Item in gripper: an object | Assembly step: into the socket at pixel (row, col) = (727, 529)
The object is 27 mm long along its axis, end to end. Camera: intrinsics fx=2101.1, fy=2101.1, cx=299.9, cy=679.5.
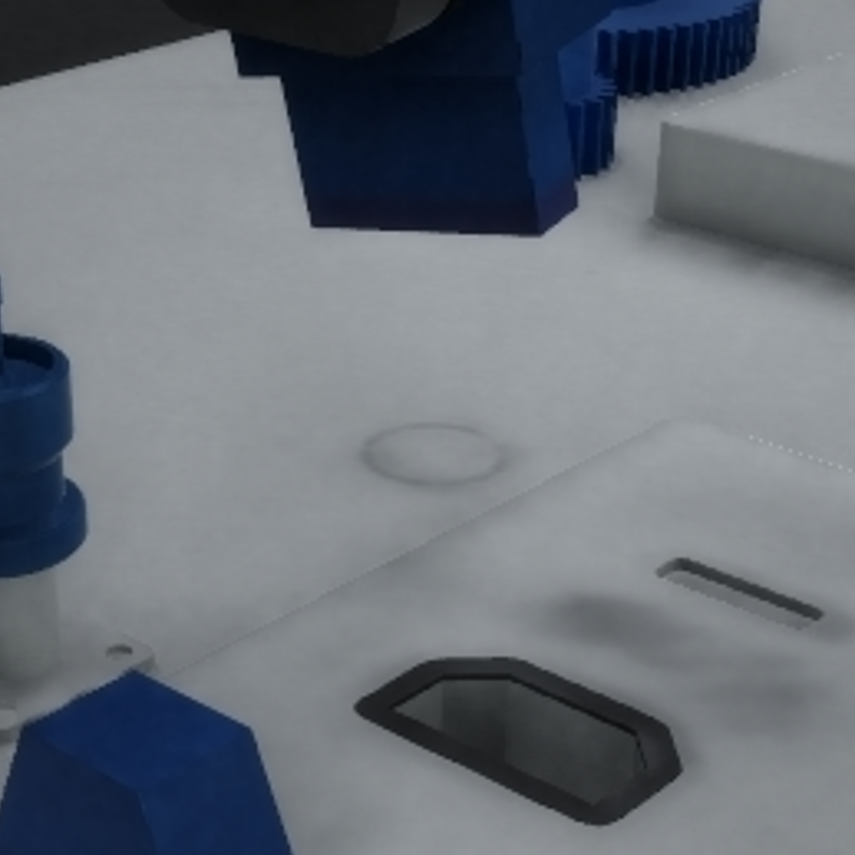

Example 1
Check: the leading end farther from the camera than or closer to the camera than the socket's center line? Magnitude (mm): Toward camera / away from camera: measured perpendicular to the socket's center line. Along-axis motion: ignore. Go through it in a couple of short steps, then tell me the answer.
Leading end at (451, 212), socket at (529, 727)
Gap along the axis ≈ 35.2 mm
Pushed straight in, it lands at (435, 666)
Its miss has a component of 55.9 px farther from the camera
Scale that way ≈ 7.05 px/mm
Offset = 55.9 / 7.05 = 7.9 mm
So: Farther, 7.9 mm

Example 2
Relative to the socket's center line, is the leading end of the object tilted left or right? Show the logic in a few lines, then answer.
Leading end at (451, 212)
10 mm back along its center line: (426, 63)
If it were straight, that would be at (457, 61)
The difference has a component of 30.4 px left
At about 15.57 px/mm, that's 30.4 / 15.57 = 2.0 mm
Its rear end leans asin(2.0 / 10) = 12° that way, so its leading end points right
So: Right
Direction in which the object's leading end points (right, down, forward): [0.20, 0.85, 0.49]
